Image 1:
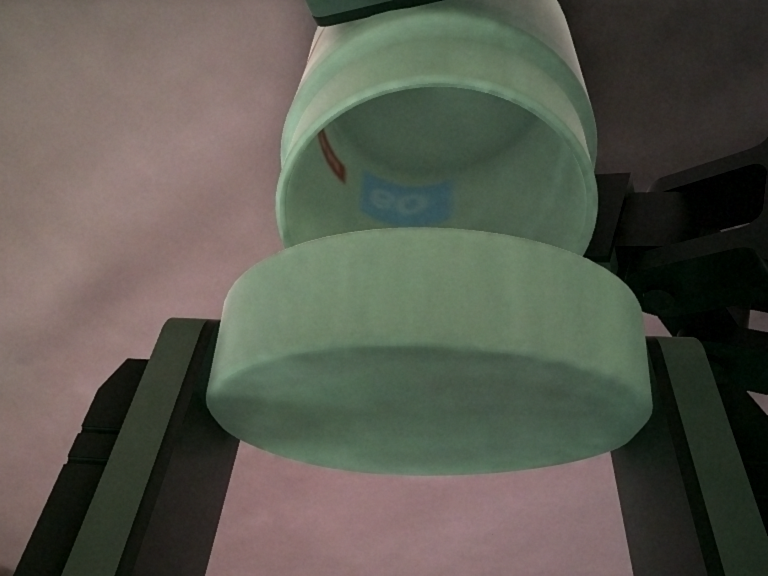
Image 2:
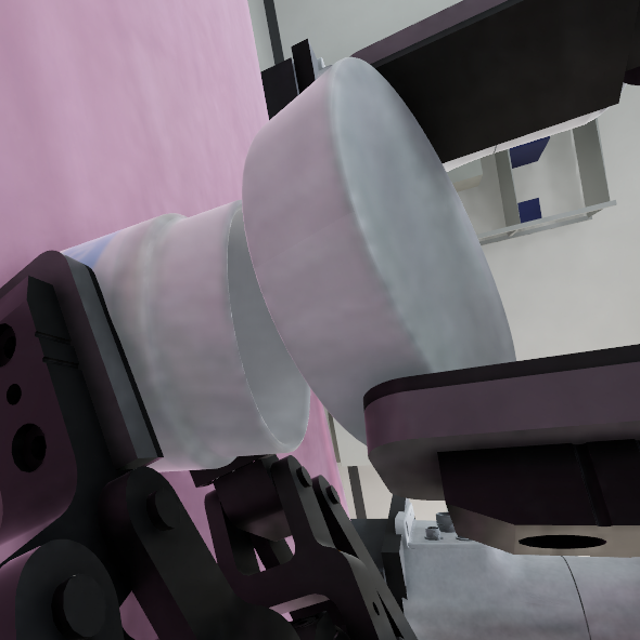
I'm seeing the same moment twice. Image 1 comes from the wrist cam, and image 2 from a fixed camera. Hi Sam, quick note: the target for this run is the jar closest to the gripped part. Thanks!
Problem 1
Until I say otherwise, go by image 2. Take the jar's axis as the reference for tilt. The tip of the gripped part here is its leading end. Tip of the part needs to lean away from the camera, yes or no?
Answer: No
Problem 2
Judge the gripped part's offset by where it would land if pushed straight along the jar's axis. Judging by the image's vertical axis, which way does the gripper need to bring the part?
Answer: Down
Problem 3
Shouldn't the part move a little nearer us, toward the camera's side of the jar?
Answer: No
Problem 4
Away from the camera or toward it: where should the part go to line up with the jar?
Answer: Away from it
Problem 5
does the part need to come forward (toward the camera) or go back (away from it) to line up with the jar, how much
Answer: back, 5 mm
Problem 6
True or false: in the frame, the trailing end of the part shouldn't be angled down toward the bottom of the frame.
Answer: False
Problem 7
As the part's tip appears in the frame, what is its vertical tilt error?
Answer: Tip tilted down
